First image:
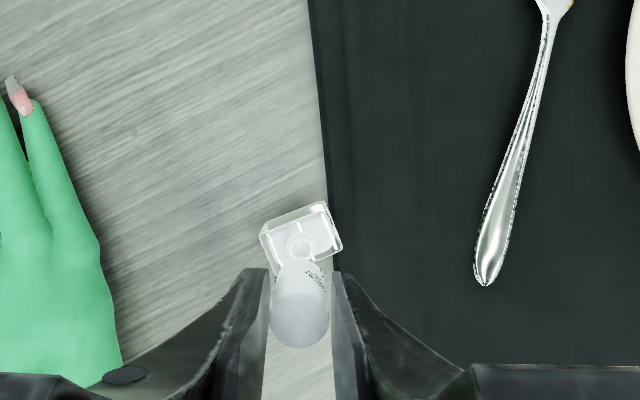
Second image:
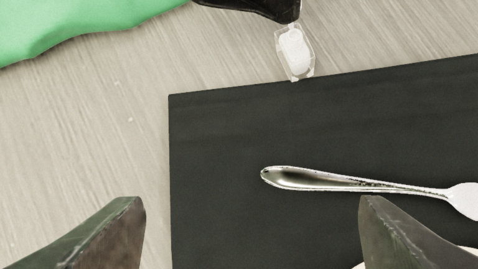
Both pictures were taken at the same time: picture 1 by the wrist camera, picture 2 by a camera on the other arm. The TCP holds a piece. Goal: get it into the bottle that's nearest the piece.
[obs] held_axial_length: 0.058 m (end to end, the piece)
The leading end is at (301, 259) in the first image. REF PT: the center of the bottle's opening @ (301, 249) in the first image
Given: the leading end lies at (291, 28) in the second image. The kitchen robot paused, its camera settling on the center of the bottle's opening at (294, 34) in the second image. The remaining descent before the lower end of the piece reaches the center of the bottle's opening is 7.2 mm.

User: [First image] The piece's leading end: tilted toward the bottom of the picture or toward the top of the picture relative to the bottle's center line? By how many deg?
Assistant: up, 1°

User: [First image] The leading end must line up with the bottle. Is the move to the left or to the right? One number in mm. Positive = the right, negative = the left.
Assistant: 0

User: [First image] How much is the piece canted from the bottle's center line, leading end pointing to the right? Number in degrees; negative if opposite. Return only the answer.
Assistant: 1

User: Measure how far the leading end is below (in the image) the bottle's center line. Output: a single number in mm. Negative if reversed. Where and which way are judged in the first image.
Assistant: 2

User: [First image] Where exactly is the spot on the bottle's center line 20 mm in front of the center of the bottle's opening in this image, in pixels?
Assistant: (301, 263)

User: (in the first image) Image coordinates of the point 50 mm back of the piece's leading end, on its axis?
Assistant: (299, 309)

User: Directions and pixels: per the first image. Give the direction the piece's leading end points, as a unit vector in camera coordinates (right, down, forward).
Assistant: [-0.03, -0.15, 0.99]

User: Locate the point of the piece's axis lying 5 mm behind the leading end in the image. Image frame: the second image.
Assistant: (290, 24)

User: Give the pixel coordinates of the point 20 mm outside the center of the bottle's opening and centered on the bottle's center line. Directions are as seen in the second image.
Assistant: (293, 18)

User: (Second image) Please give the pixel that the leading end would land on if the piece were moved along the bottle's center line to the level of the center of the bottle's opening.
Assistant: (291, 34)

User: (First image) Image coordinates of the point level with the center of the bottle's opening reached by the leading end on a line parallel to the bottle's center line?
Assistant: (300, 254)
